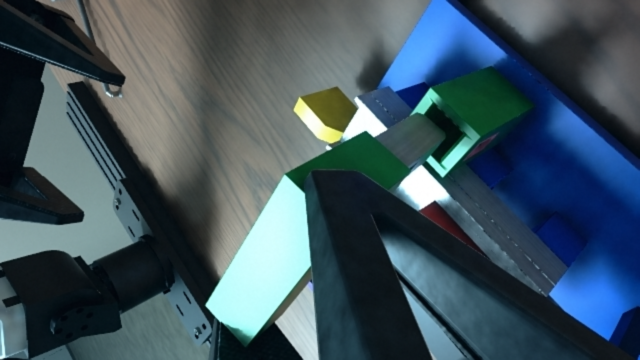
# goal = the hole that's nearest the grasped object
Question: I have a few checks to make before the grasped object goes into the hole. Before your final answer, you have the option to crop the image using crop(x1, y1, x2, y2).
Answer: crop(330, 50, 500, 220)
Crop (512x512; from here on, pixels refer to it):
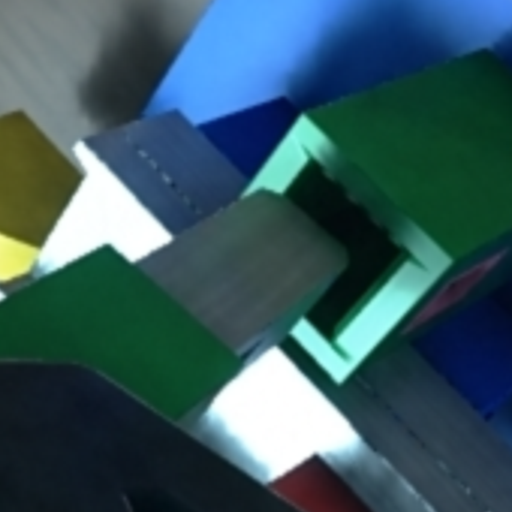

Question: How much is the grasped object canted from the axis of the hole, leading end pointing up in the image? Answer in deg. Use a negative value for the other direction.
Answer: 4

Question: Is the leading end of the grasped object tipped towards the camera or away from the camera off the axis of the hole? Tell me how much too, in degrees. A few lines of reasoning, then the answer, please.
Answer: Leading end at (289,252)
30 mm back along its center line: (190,322)
If it were straight, that would be at (144,321)
The difference has a component of 36.9 px towards the camera
At about 6.89 px/mm, that's 36.9 / 6.89 = 5.4 mm
Its rear end leans asin(5.4 / 30) = 10° that way, so its leading end points away from the camera
So: away, 10 degrees

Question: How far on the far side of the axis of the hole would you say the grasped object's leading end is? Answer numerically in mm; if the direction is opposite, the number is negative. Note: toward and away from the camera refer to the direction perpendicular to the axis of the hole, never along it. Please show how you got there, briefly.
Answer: Leading end at (289,252), hole at (321,252)
Gap along the axis ≈ 1.8 mm
Pushed straight in, it lands at (297,249)
Its miss has a component of 20.5 px away from the camera
Scale that way ≈ 6.75 px/mm
Offset = 20.5 / 6.75 = 3.0 mm
So: 3.0
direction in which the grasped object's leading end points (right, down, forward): [0.54, -0.33, 0.77]
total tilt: 11 degrees
